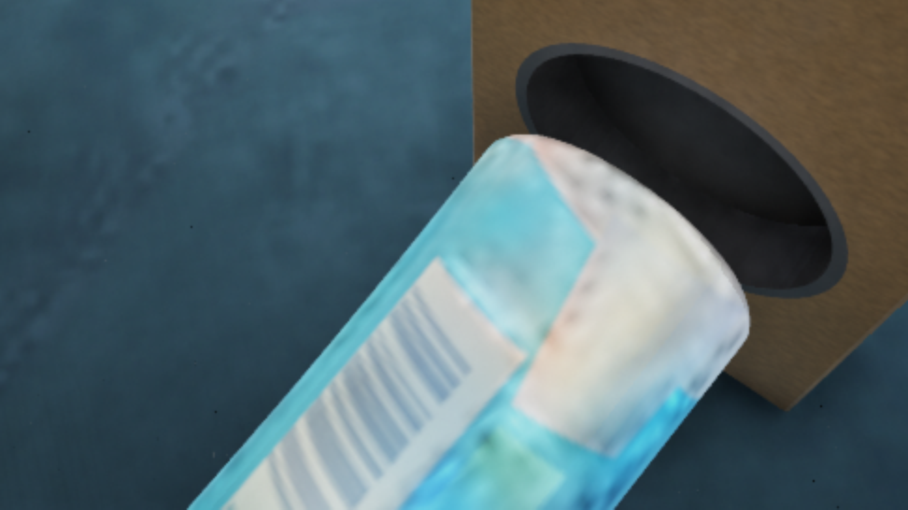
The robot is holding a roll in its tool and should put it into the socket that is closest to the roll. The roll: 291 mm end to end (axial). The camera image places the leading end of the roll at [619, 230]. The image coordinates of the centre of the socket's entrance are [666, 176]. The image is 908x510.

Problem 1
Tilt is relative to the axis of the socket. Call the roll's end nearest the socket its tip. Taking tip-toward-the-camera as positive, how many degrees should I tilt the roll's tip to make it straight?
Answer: -4 degrees
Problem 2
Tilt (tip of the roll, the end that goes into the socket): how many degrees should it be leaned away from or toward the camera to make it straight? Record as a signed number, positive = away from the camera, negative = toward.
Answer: 4°
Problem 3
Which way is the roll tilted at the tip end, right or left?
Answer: Right
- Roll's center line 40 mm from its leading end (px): [453, 435]
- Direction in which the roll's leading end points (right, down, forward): [0.66, -0.73, 0.20]
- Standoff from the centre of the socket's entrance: 12 mm
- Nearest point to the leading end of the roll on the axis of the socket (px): [623, 233]
